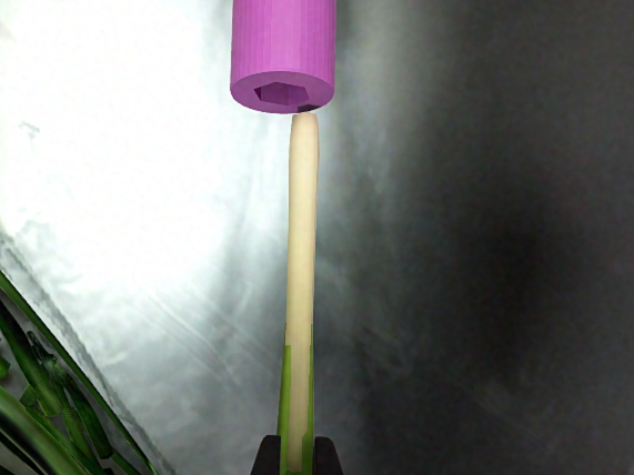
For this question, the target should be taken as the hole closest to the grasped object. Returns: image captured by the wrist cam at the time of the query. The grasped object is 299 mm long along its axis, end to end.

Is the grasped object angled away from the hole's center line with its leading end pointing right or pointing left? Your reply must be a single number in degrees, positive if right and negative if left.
0
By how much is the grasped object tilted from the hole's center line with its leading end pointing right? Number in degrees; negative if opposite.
0
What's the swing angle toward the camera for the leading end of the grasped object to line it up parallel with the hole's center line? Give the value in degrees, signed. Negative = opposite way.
0
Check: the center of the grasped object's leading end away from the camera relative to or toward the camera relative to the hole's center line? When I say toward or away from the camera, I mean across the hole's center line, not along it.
away
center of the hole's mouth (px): [282, 94]
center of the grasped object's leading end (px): [305, 111]
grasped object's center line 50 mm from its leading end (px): [299, 341]
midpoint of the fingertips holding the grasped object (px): [296, 449]
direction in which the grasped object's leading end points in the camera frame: [0.03, -1.00, 0.09]
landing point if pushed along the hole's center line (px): [305, 103]
